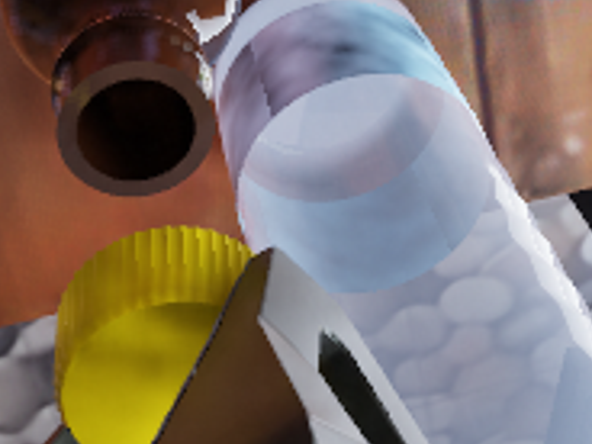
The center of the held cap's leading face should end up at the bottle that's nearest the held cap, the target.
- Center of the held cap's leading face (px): (171, 319)
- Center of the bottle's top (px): (136, 130)
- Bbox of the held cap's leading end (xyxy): [56, 225, 282, 406]
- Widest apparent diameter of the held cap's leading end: 227 px
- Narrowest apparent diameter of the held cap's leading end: 179 px
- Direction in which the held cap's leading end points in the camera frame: [-0.13, -0.40, 0.91]
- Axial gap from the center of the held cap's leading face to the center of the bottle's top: 33.5 mm
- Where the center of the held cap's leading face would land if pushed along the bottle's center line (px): (155, 182)
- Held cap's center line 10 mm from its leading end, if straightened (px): (177, 370)
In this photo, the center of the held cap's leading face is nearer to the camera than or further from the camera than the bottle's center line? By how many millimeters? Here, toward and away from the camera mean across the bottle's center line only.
Further, 10.2 mm
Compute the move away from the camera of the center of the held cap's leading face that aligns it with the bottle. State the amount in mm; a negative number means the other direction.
-10.2
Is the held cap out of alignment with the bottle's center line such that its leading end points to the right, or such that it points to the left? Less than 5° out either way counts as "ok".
ok
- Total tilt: 2°
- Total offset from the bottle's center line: 10.4 mm
